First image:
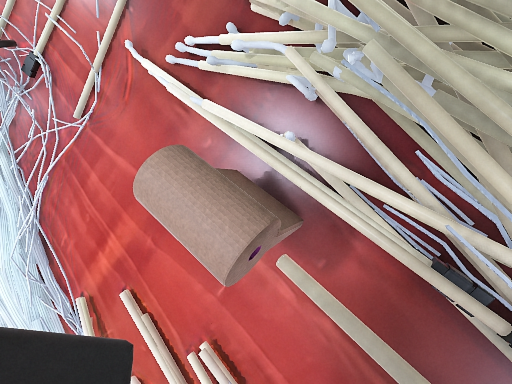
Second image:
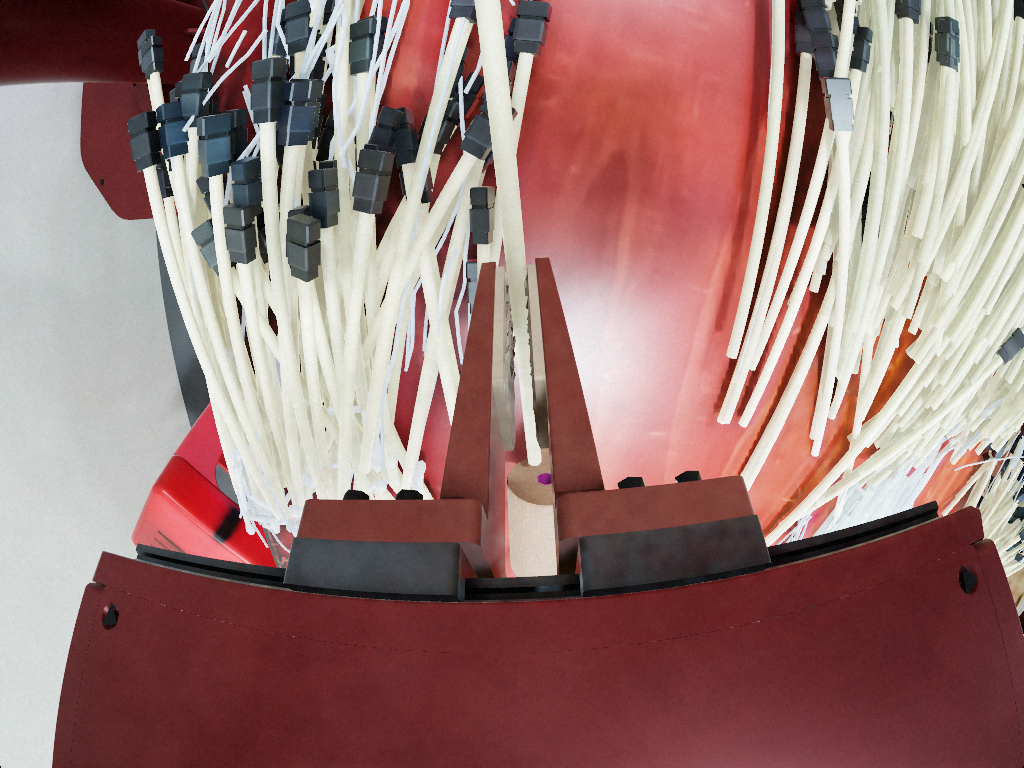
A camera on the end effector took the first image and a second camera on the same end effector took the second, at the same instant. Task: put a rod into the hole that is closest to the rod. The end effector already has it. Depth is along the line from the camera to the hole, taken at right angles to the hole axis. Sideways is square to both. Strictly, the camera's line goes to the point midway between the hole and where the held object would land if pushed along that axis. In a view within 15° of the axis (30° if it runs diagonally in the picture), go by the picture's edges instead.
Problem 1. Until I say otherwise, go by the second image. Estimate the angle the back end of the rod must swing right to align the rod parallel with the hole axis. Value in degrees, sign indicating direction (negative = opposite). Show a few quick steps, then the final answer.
Leading end at (534,460)
50 mm back along its center line: (524,353)
If it were straight, that would be at (534,331)
The difference has a component of 9.0 px left
At about 3.39 px/mm, that's 9.0 / 3.39 = 2.7 mm
Its back end leans asin(2.7 / 50) = 3° that way, so its leading end points right
=> 3
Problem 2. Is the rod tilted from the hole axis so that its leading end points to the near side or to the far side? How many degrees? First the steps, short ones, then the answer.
If it were straight, the rod would be seen about 51° from end-on
It's seen about 37° from end-on
Its back end leans 51 - 37 = 14° to the near side, so its leading end points to the far side
=> 14° to the far side
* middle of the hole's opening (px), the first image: (254,253)
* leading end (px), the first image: (281,260)
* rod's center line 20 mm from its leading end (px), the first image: (330,305)
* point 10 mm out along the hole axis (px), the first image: (277,272)
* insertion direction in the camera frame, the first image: [-0.75, -0.57, 0.35]
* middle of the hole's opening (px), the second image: (546,478)
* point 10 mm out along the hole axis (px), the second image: (546,458)
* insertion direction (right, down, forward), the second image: [0.02, 0.88, 0.48]
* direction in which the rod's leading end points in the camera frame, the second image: [0.09, 0.73, 0.68]
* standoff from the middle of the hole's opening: 8.6 mm
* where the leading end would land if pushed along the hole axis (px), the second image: (534,478)
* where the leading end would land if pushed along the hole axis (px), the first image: (261,243)
